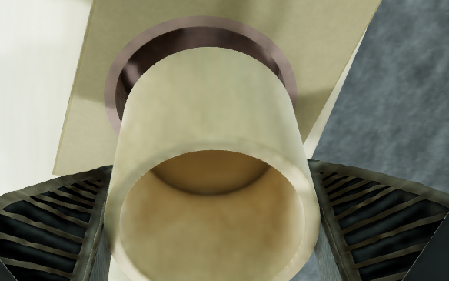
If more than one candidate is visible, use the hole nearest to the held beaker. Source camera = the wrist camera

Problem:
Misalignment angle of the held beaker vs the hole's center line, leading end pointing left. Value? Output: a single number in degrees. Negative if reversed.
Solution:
0
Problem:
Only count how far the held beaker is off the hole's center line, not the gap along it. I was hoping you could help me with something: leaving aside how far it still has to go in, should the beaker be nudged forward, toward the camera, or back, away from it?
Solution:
forward
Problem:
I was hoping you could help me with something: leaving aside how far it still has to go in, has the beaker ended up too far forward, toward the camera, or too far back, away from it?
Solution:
back
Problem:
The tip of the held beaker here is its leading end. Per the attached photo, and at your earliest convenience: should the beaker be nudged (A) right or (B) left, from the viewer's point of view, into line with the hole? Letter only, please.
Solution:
B
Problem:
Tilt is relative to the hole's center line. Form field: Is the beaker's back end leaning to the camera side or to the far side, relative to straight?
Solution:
The back end leans 9° to the camera side.
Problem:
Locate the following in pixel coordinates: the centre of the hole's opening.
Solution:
(201, 101)
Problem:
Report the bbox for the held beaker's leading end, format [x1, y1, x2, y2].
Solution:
[123, 46, 293, 194]
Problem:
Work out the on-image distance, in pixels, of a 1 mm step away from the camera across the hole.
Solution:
2.3
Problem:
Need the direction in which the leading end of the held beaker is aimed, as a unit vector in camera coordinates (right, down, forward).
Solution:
[-0.03, -0.53, 0.85]
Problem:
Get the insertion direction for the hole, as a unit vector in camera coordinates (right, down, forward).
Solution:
[-0.04, -0.65, 0.76]
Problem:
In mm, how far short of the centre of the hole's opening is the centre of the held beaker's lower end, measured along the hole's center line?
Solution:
8.7 mm
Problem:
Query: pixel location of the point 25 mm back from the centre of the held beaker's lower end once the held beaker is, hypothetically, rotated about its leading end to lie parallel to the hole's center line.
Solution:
(211, 175)
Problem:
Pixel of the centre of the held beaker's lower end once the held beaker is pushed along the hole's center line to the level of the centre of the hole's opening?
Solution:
(208, 110)
